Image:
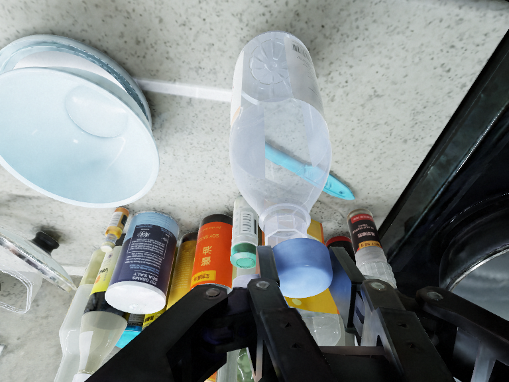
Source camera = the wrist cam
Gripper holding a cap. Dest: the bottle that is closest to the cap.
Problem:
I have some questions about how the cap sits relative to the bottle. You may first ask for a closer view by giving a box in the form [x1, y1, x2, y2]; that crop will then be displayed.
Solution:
[210, 180, 380, 350]
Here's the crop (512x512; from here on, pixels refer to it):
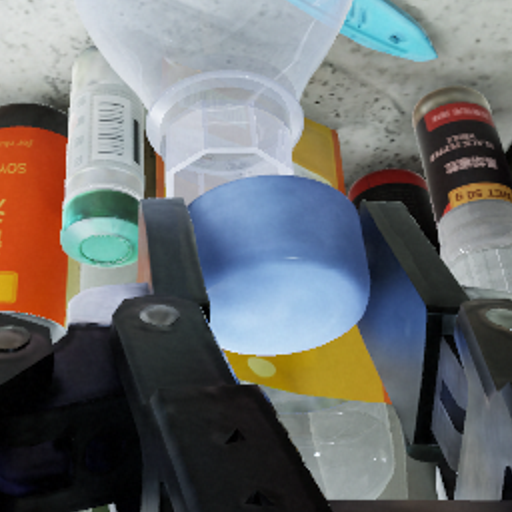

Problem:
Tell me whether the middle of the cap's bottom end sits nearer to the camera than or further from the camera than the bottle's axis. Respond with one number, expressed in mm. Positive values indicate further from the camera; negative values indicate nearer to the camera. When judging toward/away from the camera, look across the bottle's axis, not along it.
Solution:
-16.3

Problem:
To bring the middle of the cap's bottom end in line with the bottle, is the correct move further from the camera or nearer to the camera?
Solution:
further

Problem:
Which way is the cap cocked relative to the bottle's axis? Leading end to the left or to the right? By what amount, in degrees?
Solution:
1.8° left

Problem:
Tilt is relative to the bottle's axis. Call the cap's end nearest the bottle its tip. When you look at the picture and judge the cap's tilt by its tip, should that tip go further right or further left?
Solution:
The tip should go further right.

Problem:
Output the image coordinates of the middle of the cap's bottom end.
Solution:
(265, 232)

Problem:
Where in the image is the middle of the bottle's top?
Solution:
(228, 187)

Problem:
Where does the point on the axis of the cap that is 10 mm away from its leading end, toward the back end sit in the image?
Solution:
(272, 282)

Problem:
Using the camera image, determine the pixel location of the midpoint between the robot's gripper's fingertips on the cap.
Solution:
(267, 250)

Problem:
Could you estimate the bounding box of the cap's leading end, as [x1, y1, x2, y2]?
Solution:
[172, 173, 359, 284]

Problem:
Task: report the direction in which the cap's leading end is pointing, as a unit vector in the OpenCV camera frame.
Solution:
[-0.02, -0.68, 0.73]

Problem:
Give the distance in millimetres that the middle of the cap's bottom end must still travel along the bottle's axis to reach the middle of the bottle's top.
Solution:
22.1 mm

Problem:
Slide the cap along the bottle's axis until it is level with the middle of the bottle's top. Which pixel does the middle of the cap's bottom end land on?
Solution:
(255, 133)

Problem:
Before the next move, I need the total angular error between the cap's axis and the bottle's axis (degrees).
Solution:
2.3
